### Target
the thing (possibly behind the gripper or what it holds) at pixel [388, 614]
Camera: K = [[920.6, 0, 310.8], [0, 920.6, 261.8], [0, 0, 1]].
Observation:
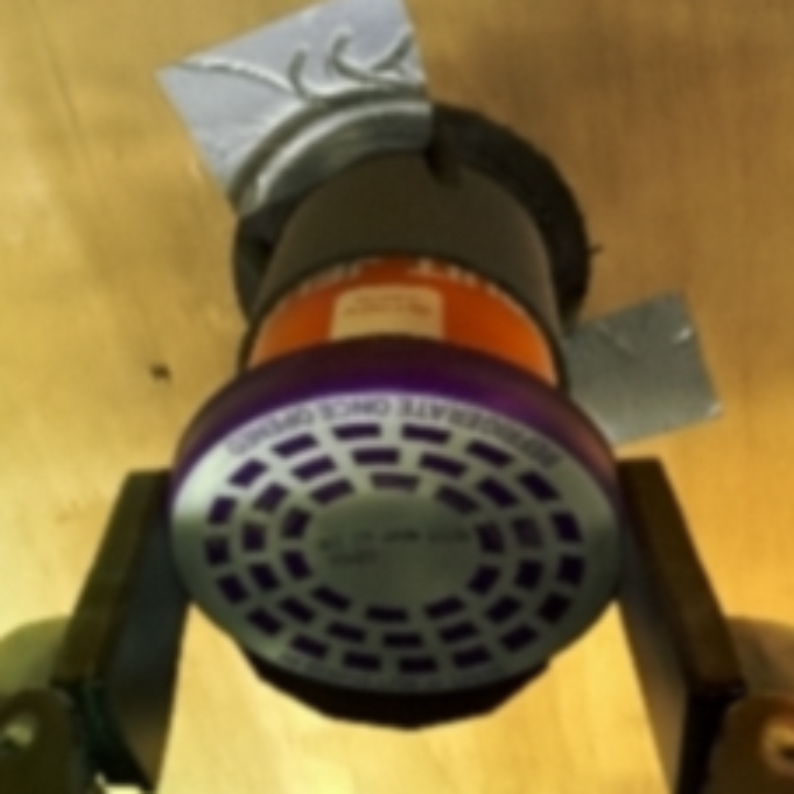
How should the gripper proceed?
Swing the gripped object's rear end 7 degrees closer to the camera, pivoting on its leading end. Move the gripped object 31.3 mm farther from the camera. Then guide it straight on.
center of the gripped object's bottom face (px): (391, 510)
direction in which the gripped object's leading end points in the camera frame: [0.09, -0.55, 0.83]
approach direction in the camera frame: [0.11, -0.44, 0.89]

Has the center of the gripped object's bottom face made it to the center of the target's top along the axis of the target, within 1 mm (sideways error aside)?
no
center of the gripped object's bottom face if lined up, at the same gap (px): (386, 659)
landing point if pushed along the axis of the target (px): (393, 469)
